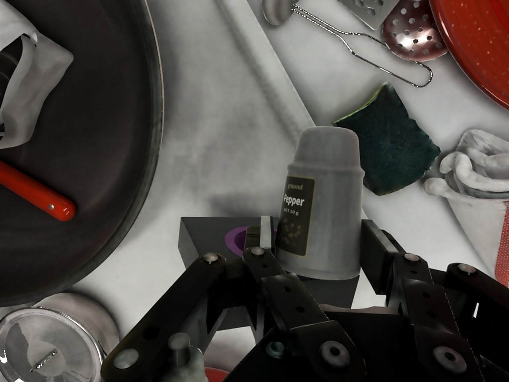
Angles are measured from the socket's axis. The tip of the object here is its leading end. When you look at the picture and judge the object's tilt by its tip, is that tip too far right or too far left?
The tip is too far right.
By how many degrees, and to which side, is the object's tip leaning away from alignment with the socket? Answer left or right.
6 degrees, right
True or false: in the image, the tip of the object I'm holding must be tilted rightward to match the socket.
False
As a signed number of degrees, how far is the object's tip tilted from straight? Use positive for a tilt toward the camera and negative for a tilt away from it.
+9°
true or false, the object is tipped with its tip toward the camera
true
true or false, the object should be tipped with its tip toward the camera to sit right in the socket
false
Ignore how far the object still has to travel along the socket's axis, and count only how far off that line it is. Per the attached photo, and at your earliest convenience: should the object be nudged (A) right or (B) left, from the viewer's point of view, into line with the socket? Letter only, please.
B
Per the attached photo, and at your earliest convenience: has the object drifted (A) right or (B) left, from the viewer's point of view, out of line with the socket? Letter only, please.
A
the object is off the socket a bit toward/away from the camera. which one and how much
toward, 25.1 mm
